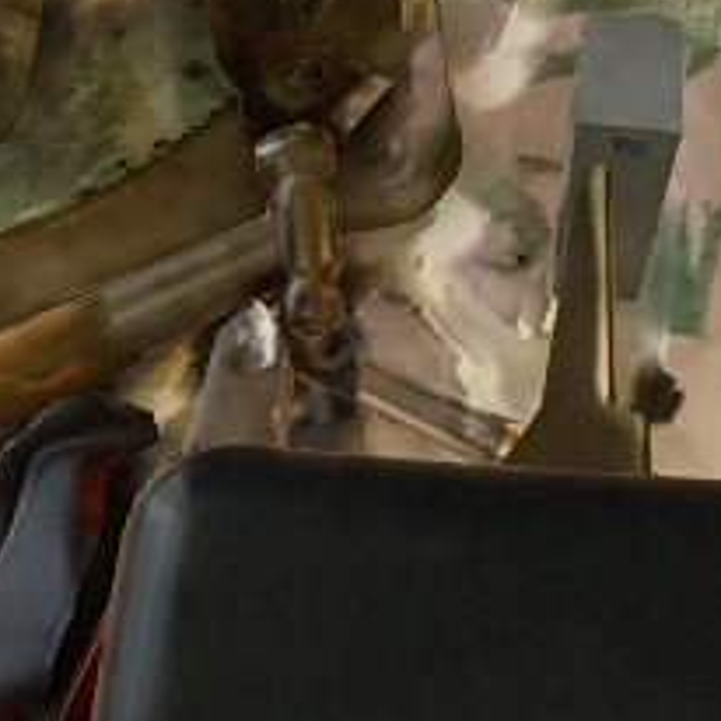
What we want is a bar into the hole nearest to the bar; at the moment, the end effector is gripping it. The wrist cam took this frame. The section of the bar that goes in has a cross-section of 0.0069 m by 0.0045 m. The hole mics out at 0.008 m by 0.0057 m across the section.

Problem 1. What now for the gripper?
Roll the bar 24 deg clockwise, as seen from its back end. Shift the bar 6.6 mm to the right and 6.7 mm away from the viewer. Then guide it straight in.
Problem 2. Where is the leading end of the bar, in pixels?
(596, 171)
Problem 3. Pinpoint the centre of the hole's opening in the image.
(631, 147)
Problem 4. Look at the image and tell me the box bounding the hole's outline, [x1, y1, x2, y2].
[609, 136, 653, 157]
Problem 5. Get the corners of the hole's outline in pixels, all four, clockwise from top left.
(612, 136), (653, 140), (648, 157), (609, 154)
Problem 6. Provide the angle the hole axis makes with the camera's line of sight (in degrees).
51 deg
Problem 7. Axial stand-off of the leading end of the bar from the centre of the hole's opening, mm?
11.4 mm
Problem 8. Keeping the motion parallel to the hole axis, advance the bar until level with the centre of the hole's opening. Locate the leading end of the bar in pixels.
(598, 125)
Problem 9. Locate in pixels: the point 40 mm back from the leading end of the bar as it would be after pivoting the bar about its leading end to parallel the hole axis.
(588, 359)
